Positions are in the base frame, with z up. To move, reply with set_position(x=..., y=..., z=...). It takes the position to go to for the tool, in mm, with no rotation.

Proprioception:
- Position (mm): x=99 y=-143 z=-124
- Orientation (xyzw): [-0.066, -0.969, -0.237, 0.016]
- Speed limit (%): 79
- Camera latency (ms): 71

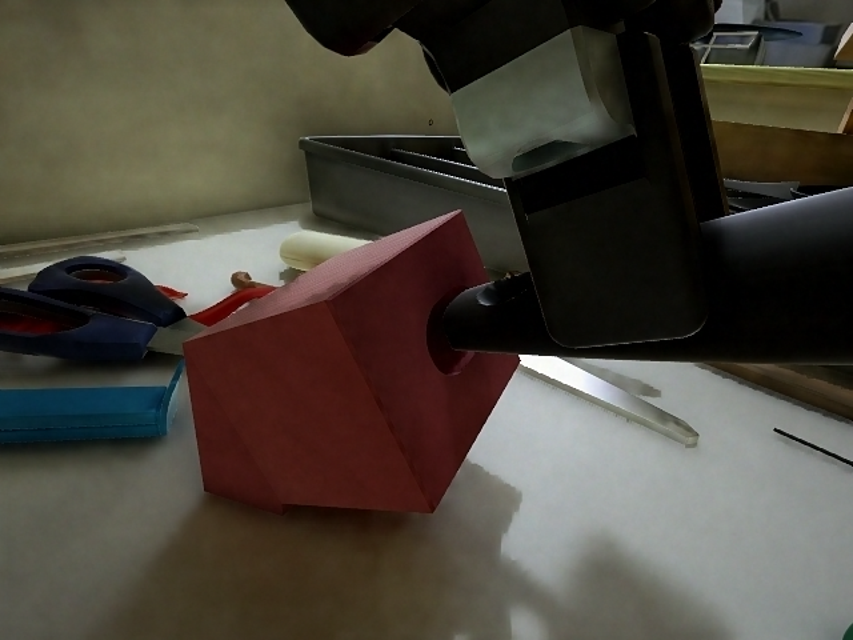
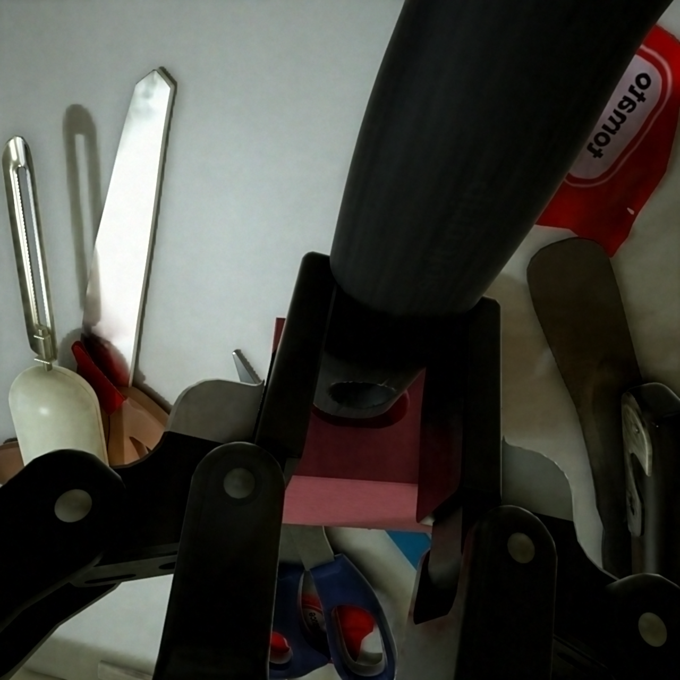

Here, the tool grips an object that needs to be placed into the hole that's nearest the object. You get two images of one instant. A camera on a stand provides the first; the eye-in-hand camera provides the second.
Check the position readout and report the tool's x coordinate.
99 mm
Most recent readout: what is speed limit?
79%
